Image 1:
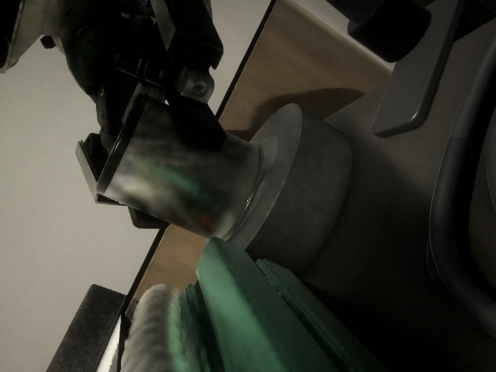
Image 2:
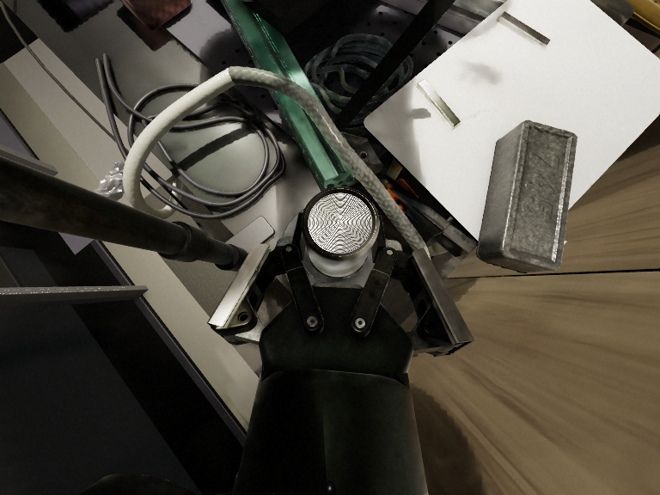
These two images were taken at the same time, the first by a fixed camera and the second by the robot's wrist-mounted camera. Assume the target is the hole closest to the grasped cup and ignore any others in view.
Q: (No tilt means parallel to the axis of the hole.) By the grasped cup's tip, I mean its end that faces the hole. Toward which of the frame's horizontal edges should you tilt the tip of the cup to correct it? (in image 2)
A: Toward the top edge
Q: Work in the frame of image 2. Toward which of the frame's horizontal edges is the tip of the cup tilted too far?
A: Toward the bottom edge
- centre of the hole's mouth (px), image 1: (245, 185)
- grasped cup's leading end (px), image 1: (234, 193)
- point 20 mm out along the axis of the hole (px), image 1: (215, 170)
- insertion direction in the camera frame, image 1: [0.85, 0.44, 0.27]
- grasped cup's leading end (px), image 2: (337, 247)
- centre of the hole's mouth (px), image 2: (331, 250)
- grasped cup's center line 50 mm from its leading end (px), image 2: (339, 231)
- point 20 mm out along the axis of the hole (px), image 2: (331, 247)
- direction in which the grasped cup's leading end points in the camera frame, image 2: [0.02, 0.27, 0.96]
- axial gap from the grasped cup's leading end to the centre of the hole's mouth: 3.6 mm
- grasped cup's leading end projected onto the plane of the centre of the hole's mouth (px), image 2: (337, 248)
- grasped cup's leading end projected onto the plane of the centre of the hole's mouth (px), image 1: (240, 195)
